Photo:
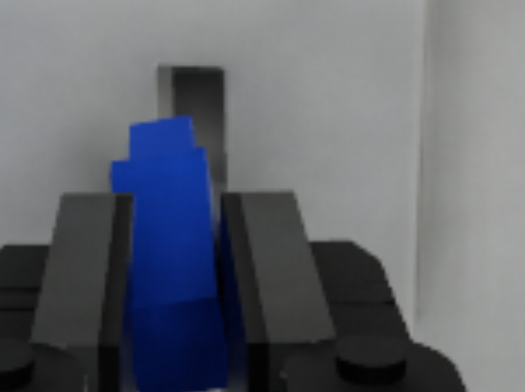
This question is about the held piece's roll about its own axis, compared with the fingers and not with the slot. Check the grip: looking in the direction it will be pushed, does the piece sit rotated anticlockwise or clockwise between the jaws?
It sits rotated anticlockwise between the jaws.
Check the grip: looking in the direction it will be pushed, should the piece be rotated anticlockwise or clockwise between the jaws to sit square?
It should be rotated clockwise between the jaws.
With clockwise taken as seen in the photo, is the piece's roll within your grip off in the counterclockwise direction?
Yes
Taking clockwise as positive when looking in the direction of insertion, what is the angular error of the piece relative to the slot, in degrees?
-9°
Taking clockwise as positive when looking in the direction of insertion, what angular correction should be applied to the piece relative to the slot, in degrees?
9°
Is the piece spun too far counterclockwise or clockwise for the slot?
Counterclockwise
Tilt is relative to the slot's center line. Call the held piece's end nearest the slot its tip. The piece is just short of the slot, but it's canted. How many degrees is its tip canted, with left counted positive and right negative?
+9°
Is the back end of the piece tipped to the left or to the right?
right
